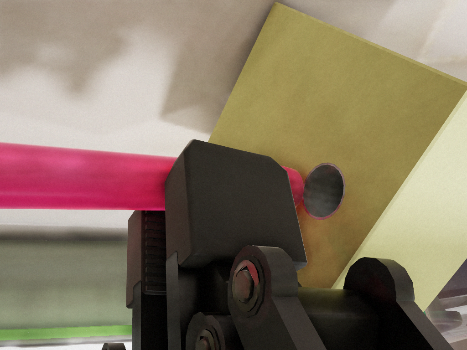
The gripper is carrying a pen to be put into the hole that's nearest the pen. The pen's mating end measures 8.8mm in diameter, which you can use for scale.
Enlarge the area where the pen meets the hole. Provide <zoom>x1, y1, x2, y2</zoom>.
<zoom>230, 130, 370, 270</zoom>
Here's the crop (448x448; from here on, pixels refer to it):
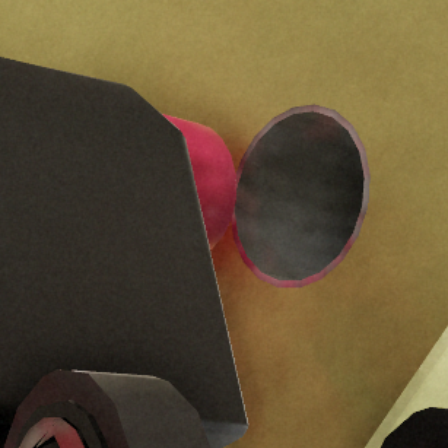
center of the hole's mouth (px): [296, 195]
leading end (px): [207, 190]
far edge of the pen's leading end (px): [165, 179]
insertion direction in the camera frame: [0.81, 0.20, 0.55]
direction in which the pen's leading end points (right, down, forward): [0.84, 0.05, 0.54]
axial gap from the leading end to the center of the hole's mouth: 1.2 mm
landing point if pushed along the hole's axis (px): [221, 193]
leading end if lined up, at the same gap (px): [282, 192]
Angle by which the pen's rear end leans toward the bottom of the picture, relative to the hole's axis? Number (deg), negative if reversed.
8
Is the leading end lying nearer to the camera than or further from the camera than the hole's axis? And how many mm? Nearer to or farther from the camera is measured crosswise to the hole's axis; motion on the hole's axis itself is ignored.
further, 6.3 mm
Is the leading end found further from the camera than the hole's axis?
yes
